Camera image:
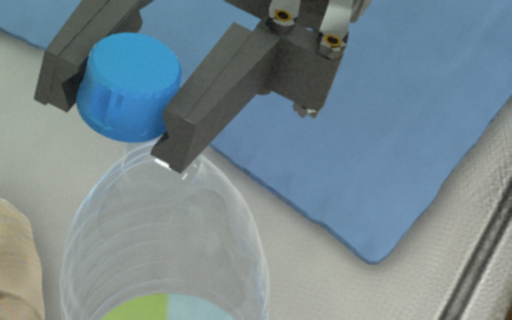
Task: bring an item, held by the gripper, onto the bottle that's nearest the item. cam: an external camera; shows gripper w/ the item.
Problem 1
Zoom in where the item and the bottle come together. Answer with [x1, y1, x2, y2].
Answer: [30, 20, 260, 250]
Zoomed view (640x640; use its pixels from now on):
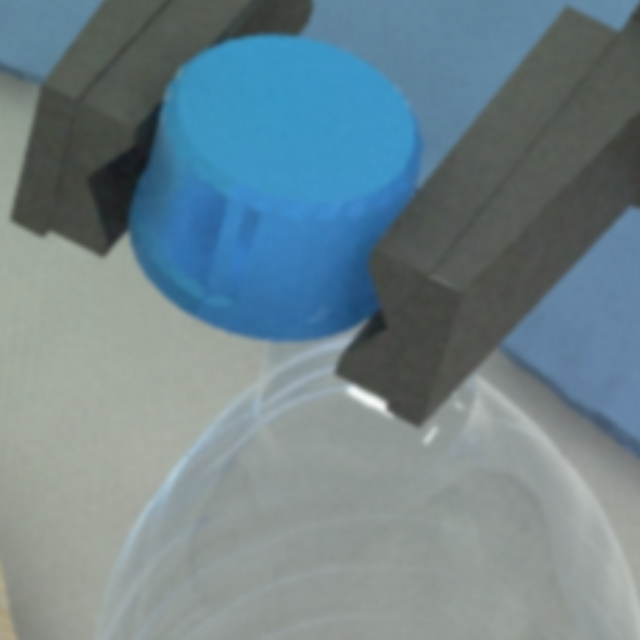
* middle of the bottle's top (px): [367, 378]
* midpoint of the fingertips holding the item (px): [239, 248]
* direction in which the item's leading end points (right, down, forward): [-0.23, 0.69, 0.69]
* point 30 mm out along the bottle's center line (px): [365, 249]
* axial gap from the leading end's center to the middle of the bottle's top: 9 mm
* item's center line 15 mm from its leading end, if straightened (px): [260, 177]
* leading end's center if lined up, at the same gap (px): [366, 343]
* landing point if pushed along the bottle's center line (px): [265, 279]

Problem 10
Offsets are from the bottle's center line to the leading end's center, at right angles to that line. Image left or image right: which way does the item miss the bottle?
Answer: Image left

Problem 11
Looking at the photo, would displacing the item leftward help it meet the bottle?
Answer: No

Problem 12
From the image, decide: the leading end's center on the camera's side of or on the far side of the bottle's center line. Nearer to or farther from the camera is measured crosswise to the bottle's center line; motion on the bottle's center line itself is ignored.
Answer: far side

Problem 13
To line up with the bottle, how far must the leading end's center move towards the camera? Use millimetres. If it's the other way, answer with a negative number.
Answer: +14

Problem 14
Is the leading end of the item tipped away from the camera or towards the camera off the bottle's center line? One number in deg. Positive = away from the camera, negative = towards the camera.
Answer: -15
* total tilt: 19°
